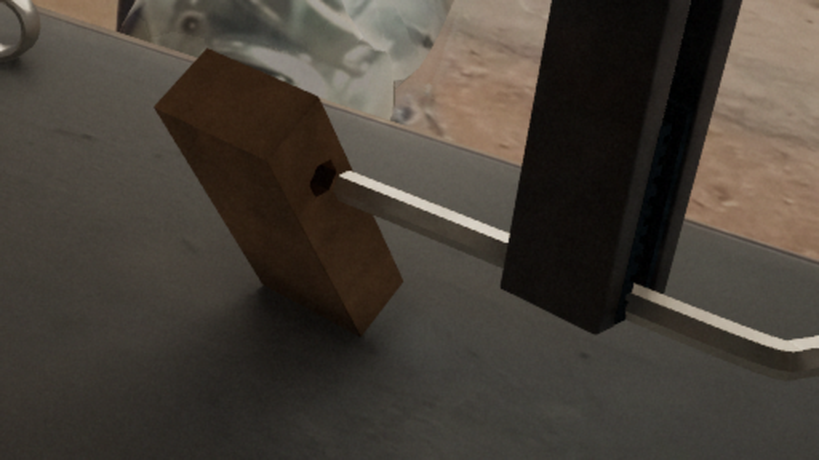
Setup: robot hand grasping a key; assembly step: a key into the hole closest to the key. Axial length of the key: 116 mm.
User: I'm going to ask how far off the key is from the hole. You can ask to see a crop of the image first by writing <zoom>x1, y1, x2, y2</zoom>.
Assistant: <zoom>290, 130, 460, 300</zoom>
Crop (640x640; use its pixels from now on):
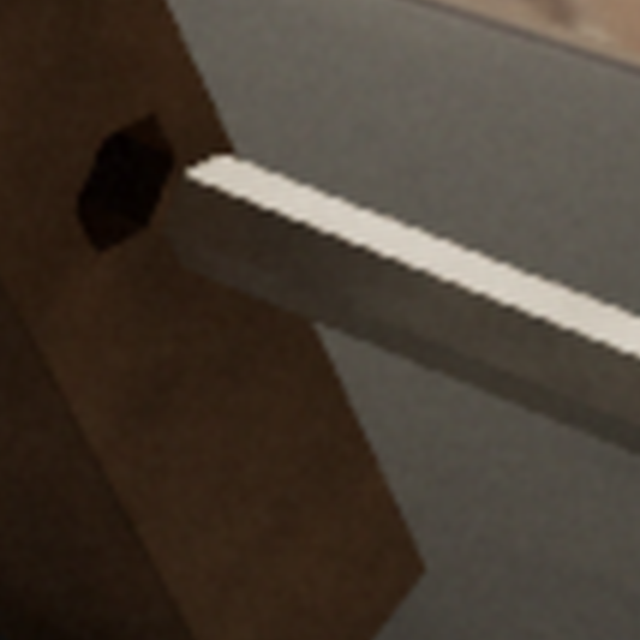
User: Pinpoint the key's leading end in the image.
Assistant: (203, 211)
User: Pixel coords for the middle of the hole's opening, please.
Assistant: (125, 183)
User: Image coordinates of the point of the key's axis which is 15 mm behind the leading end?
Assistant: (391, 287)
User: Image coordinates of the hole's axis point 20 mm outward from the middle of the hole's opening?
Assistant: (381, 304)
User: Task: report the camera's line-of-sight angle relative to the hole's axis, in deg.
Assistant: 56
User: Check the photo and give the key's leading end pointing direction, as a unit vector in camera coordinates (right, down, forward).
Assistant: [-0.76, -0.32, 0.57]
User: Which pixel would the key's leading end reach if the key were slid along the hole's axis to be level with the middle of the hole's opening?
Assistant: (131, 177)
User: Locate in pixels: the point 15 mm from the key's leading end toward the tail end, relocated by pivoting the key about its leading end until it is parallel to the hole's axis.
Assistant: (397, 302)
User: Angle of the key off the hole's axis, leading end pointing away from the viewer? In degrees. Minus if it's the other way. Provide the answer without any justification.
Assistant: 5
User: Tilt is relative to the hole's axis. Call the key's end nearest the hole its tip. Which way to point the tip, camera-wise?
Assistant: Toward the camera.
